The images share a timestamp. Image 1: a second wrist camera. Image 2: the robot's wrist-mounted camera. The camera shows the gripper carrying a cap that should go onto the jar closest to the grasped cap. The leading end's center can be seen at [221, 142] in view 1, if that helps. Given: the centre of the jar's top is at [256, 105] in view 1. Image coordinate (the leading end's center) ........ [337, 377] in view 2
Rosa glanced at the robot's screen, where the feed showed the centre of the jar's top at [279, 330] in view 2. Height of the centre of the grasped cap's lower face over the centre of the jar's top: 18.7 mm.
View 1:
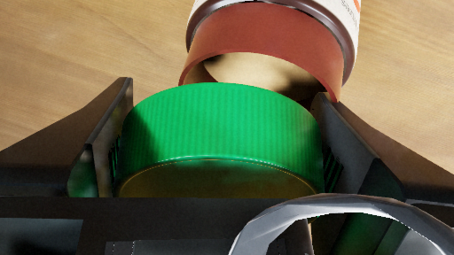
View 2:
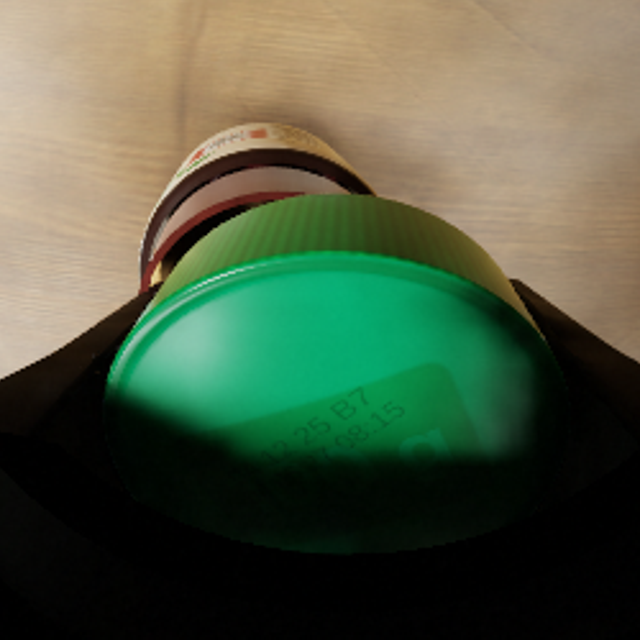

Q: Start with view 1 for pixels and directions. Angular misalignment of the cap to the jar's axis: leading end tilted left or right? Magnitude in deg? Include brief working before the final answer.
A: Leading end at [221, 142]
20 mm back along its center line: [219, 195]
If it were straight, that would be at [207, 193]
The difference has a component of 11.6 px right
At about 3.1 px/mm, that's 11.6 / 3.1 = 3.7 mm
Its back end leans asin(3.7 / 20) = 11° that way, so its leading end points left
Answer: 11 degrees left
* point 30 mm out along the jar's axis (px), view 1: [239, 176]
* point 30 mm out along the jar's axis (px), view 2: [294, 421]
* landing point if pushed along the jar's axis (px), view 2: [322, 327]
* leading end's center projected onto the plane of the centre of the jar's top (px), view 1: [232, 99]

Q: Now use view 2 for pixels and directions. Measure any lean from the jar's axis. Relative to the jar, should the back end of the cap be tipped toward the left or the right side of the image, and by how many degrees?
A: Toward the right side, 11 degrees

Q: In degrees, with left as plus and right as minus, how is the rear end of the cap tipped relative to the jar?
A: +11°
